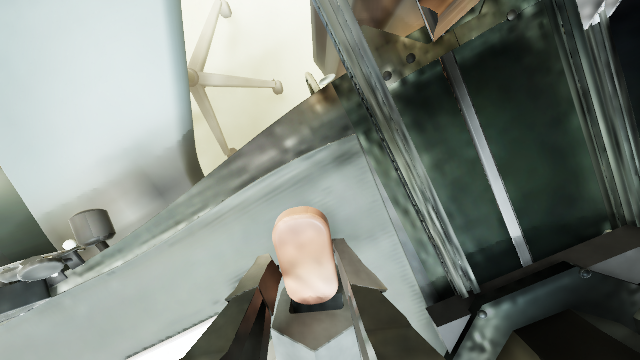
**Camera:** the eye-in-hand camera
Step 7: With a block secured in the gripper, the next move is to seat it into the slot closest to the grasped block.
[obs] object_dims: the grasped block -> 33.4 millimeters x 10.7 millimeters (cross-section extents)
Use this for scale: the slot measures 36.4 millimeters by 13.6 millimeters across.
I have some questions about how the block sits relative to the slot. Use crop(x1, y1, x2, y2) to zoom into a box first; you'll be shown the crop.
crop(230, 160, 410, 340)
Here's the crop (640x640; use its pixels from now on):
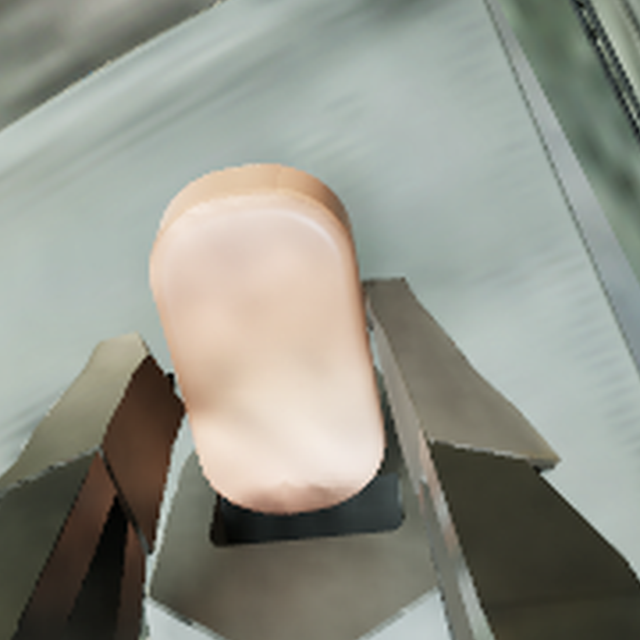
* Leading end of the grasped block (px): [305, 491]
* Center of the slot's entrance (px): [306, 509]
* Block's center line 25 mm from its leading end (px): [282, 388]
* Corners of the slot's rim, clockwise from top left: [217, 490], [398, 473], [406, 530], [206, 548]
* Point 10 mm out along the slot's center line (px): [300, 463]
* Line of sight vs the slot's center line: 48°
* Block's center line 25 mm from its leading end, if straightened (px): [288, 373]
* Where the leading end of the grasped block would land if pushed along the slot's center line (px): [307, 507]
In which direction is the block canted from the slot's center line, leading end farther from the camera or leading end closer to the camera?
Farther
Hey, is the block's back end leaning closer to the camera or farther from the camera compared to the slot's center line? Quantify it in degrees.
8° closer
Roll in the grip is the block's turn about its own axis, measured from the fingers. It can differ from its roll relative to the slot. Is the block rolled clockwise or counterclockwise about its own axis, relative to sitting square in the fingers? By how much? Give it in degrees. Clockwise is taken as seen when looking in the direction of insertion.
0°
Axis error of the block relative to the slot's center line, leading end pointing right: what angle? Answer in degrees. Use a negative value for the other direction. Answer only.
+3
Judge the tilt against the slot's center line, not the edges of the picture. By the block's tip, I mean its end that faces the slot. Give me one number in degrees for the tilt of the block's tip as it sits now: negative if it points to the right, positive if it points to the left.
-3°
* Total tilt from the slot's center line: 9°
